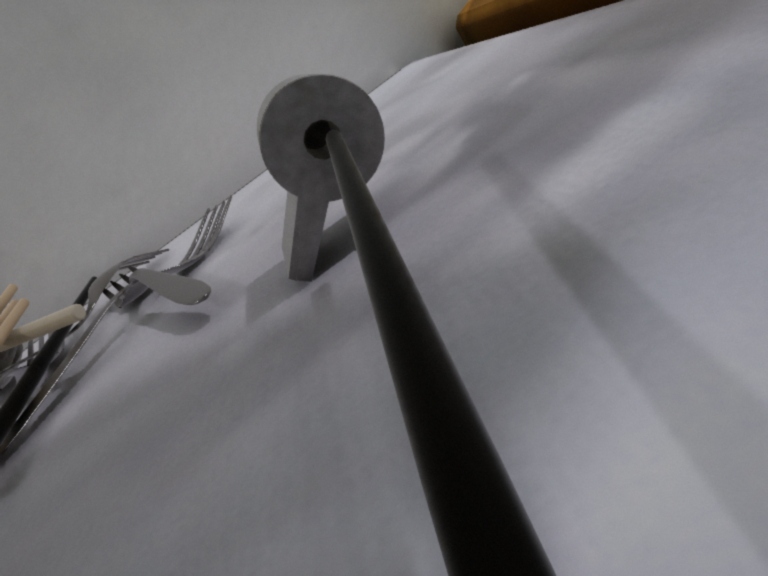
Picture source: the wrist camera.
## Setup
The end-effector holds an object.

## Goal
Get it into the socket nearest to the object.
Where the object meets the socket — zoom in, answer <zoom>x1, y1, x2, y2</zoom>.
<zoom>280, 70, 380, 170</zoom>
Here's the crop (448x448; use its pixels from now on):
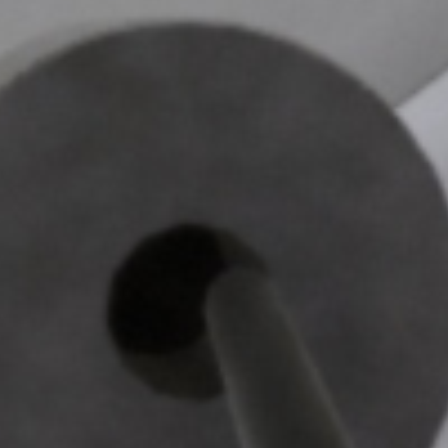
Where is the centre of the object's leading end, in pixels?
[240, 303]
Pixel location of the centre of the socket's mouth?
[193, 313]
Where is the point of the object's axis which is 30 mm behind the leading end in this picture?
[286, 423]
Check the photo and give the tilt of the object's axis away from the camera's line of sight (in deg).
12°
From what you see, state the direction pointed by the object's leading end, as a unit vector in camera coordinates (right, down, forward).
[-0.14, -0.40, 0.90]
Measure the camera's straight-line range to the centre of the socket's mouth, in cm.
19.8 cm
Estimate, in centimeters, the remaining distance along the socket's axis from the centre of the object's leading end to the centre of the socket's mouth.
Hard to tell when looking along the axis: probably 0.60 to 2.70 cm. A look from the side would help.
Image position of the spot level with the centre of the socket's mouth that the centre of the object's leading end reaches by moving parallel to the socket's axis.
[221, 290]
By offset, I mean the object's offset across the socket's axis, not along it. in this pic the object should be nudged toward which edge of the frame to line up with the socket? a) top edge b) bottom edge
b
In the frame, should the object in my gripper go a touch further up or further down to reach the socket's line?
down
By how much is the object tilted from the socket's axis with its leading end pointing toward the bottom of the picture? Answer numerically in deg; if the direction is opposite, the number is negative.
-7
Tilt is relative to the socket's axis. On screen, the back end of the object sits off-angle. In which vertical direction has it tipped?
Down
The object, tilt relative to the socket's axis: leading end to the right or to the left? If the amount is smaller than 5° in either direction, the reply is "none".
none
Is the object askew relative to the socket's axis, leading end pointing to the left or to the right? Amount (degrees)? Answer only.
right, 3°
